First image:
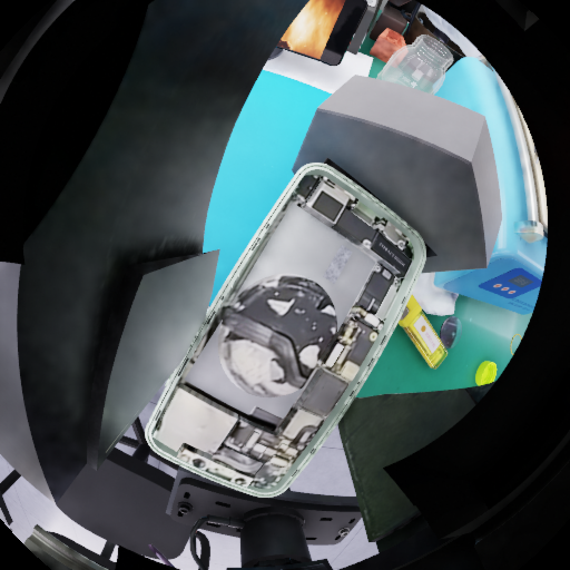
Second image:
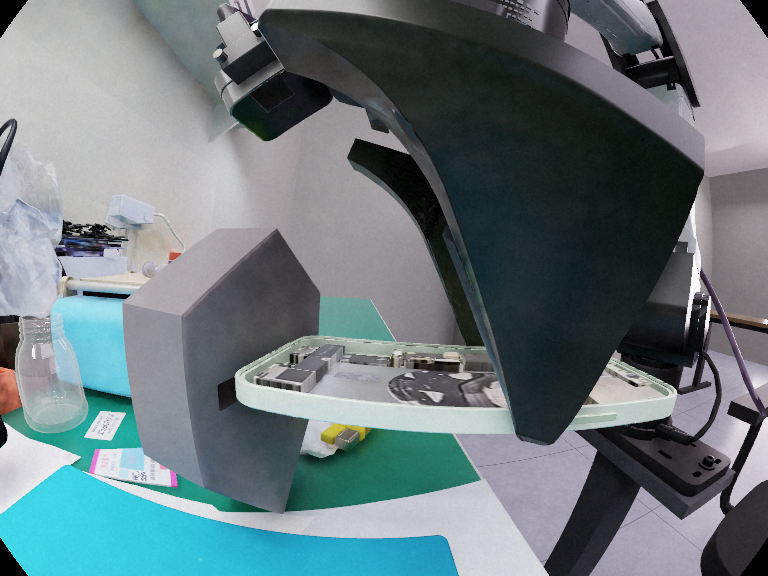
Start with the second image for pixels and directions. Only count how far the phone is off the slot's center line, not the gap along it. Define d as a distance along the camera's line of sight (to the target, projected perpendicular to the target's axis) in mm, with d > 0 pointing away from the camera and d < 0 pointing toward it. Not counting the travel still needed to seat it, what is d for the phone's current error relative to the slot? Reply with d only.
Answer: -9.0
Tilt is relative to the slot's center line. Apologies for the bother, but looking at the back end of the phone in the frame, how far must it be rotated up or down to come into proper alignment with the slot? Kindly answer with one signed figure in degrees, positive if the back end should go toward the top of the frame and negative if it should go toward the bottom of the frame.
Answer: -2.6°
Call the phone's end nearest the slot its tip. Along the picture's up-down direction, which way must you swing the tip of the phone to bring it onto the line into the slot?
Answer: Upward
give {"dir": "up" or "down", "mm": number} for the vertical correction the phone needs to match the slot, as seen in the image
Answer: {"dir": "down", "mm": 3.4}
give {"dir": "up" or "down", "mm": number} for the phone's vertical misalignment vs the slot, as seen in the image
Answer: {"dir": "up", "mm": 3.4}
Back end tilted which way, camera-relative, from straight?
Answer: Away from the camera.
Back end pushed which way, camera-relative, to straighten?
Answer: Toward the camera.
